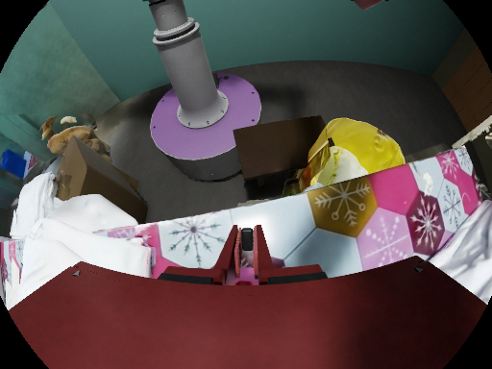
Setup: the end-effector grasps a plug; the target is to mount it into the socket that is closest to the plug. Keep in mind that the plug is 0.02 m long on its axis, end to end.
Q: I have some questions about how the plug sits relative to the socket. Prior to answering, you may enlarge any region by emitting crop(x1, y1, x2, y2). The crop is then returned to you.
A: crop(200, 220, 300, 320)
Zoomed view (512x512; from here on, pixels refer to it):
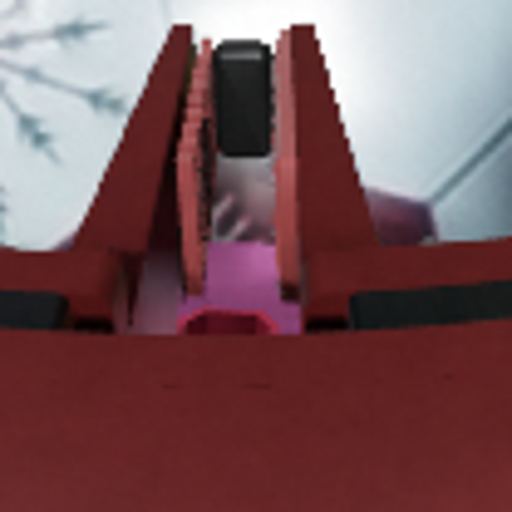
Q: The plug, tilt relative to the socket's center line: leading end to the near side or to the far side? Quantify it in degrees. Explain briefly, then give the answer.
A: If it were straight, the plug would be seen about 64° from end-on
It's seen about 63° from end-on
Its back end leans 64 - 63 = 1° to the near side, so its leading end points to the far side
Final answer: 1° to the far side
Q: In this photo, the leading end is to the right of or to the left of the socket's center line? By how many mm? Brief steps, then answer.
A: Leading end at (246, 155), socket at (226, 329)
Gap along the axis ≈ 32.5 mm
Pushed straight in, it lands at (253, 317)
Its miss has a component of 28.0 px right
Scale that way ≈ 5.84 px/mm
Offset = 28.0 / 5.84 = 4.8 mm
Final answer: 4.8 mm right
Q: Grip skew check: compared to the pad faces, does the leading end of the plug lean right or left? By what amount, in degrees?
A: 0°
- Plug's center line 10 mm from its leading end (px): (244, 99)
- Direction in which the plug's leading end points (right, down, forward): [0.04, 0.99, 0.11]
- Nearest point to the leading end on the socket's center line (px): (216, 165)
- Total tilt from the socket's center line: 1°
